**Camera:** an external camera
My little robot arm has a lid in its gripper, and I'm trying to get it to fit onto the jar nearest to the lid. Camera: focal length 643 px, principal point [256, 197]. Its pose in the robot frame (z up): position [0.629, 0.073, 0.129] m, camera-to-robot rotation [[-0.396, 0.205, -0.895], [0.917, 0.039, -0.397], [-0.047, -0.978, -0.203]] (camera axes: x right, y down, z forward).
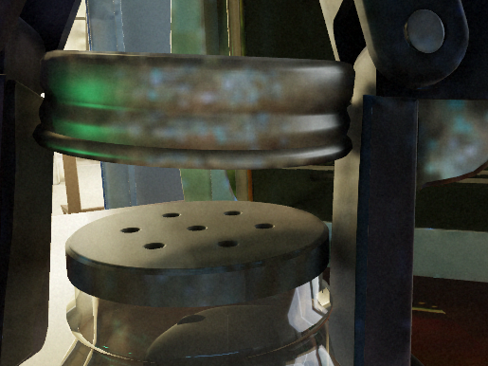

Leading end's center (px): [193, 140]
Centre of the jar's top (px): [198, 226]
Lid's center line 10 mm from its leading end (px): [195, 71]
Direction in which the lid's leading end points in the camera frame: [-0.04, 0.97, 0.22]
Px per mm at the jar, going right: 6.3
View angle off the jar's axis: 76°
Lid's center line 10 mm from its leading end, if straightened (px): [189, 71]

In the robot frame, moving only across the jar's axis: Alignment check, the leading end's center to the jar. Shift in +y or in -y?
-y

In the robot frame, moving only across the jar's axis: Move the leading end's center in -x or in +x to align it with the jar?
-x

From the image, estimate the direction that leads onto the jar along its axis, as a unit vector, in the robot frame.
[0.00, 0.00, -1.00]

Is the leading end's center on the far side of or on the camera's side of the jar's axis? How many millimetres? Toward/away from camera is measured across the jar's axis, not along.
5 mm to the camera's side

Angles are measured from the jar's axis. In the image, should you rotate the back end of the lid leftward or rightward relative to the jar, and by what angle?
Leftward, 5°

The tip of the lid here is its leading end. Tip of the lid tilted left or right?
Left

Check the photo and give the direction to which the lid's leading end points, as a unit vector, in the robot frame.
[0.02, -0.08, -1.00]

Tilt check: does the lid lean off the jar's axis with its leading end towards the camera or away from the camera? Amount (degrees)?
1° away
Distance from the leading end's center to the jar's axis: 5 mm
